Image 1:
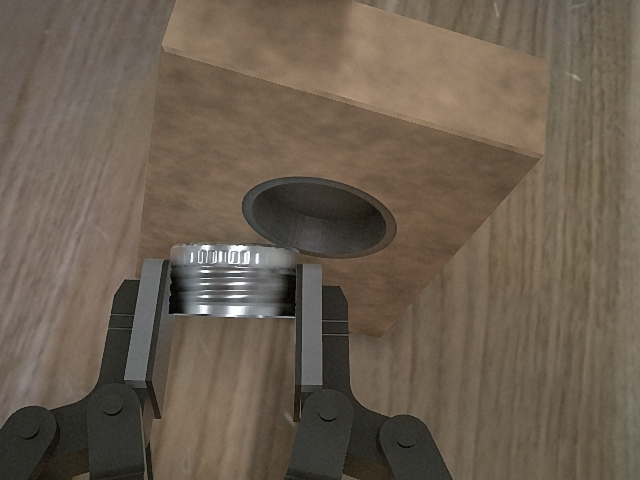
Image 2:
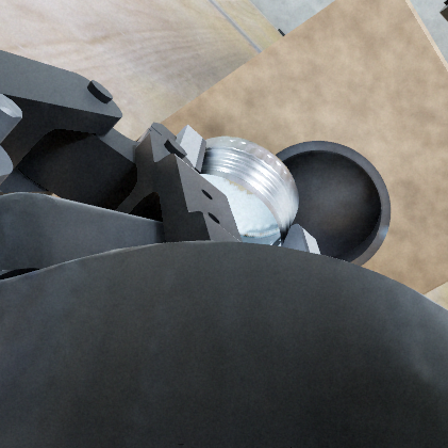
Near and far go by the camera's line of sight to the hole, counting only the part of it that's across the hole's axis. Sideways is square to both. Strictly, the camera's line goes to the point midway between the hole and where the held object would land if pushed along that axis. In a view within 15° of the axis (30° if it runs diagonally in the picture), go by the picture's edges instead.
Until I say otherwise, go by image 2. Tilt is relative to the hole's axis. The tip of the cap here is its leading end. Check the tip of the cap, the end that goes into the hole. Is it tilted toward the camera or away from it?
Toward the camera
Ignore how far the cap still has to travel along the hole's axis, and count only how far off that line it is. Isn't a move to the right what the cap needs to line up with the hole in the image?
Yes
